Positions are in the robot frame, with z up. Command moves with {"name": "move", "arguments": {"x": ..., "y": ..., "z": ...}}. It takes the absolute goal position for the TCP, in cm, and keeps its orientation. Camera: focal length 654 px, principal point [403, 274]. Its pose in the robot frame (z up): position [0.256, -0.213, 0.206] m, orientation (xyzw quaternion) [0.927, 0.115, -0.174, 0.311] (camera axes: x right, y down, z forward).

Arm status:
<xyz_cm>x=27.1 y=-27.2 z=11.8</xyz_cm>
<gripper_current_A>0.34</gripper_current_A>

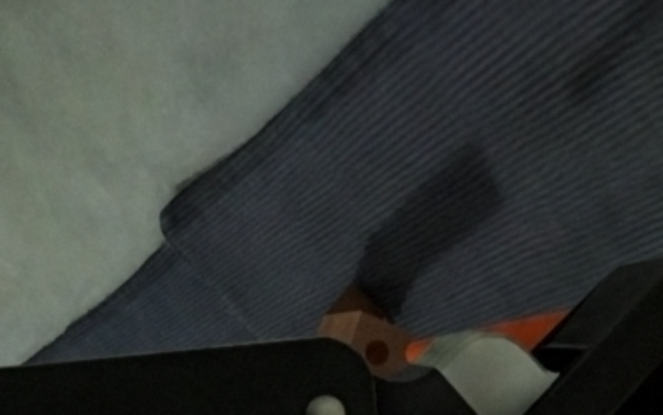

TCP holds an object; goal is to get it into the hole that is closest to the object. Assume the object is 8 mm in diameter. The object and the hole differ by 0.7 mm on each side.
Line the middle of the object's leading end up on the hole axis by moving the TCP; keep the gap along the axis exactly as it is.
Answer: {"name": "move", "arguments": {"x": 27.1, "y": -27.2, "z": 11.8}}

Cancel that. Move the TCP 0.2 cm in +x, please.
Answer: {"name": "move", "arguments": {"x": 27.3, "y": -27.2, "z": 11.8}}
